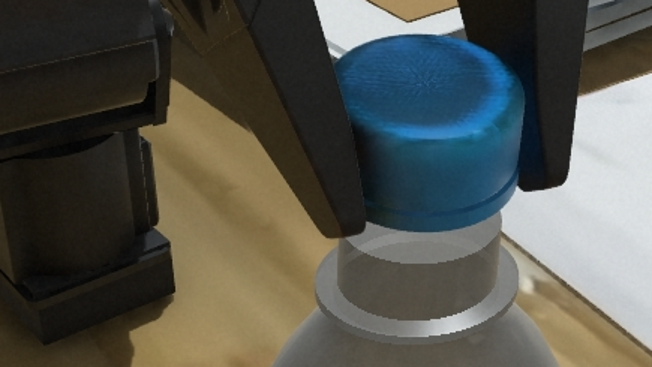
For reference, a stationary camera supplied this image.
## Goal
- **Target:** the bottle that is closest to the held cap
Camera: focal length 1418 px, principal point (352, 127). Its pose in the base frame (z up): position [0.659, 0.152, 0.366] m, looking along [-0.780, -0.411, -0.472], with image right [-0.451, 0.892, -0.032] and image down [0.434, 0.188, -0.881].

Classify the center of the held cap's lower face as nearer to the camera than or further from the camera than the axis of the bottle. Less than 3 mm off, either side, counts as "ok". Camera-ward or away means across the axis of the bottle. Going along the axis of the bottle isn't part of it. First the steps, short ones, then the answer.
Leading end at (417, 167), bottle at (420, 218)
Gap along the axis ≈ 8.0 mm
Pushed straight on, it lands at (418, 210)
Its miss has a component of 7.8 px further from the camera
Scale that way ≈ 3.27 px/mm
Offset = 7.8 / 3.27 = 2.4 mm
Final answer: ok

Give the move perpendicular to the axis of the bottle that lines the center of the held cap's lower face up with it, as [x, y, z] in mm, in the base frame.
[2.0, 1.3, 0.0]

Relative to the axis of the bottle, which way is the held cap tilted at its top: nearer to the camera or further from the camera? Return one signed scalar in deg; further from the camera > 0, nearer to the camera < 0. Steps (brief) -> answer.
If it were straight, the held cap would be seen about 60° from end-on
It's seen about 52° from end-on
Its top leans 60 - 52 = 8° nearer to the camera, so its leading end points further from the camera
Final answer: -8

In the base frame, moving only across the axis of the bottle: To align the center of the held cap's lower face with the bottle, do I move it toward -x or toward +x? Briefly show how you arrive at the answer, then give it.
Move to the right ≈ 0.4 mm, along [-0.42, 0.91, 0.00]
Move further from the camera ≈ -2.4 mm, along [-0.91, -0.42, 0.00]
x: 0.4 × -0.42 + -2.4 × -0.91 = 2.0 mm
Final answer: +x

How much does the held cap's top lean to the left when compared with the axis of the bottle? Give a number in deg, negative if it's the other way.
-4

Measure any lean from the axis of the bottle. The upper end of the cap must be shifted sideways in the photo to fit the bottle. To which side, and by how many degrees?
Left, 4°

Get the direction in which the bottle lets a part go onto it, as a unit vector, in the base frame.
[0.00, 0.00, -1.00]
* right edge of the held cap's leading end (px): (518, 172)
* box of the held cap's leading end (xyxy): [317, 110, 517, 232]
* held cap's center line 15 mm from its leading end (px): (423, 90)
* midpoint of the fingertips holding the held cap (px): (454, 209)
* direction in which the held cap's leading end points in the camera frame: [-0.03, 0.81, 0.59]
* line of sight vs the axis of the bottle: 58 degrees
